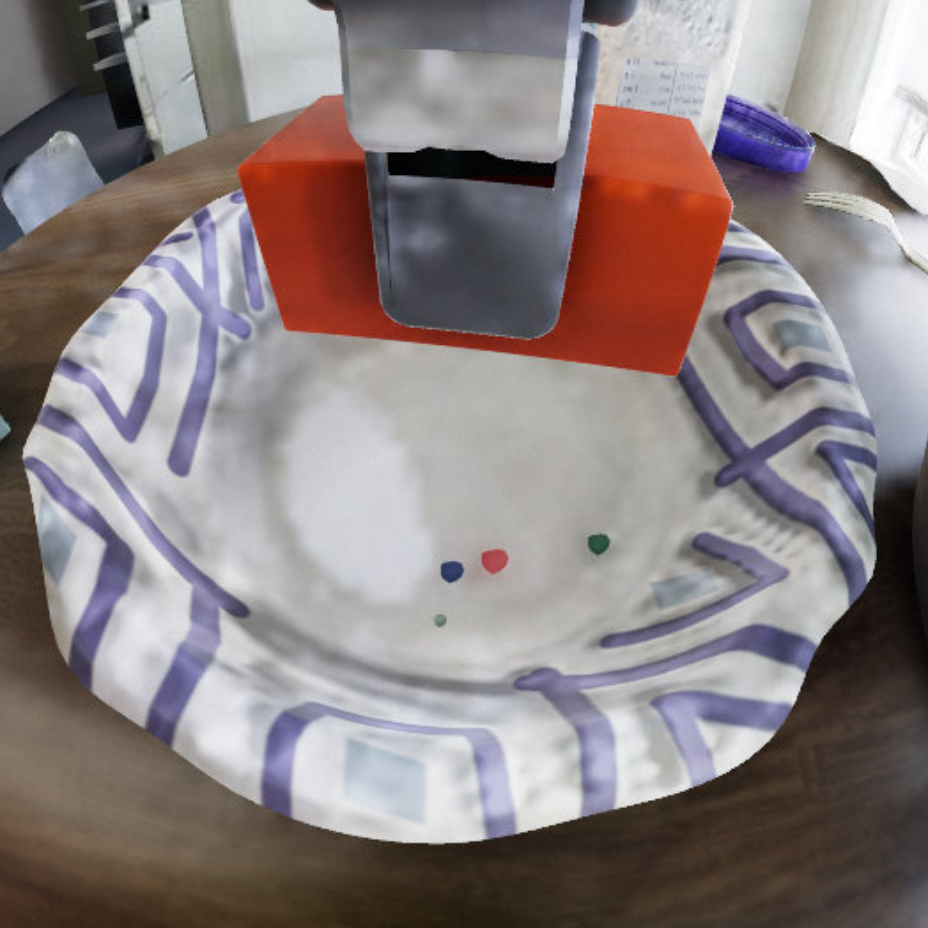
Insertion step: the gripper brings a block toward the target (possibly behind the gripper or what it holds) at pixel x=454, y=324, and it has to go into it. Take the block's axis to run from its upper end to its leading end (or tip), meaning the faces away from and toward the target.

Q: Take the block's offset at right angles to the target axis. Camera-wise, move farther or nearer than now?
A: Nearer

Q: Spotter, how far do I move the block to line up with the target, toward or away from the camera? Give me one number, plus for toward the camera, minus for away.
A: +2 mm

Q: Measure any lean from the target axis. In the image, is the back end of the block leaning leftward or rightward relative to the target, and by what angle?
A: Leftward, 3°

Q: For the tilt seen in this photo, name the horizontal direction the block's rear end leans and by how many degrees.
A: Left, 3°

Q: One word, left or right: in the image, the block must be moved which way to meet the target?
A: left

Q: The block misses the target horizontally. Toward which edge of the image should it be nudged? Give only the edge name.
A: left
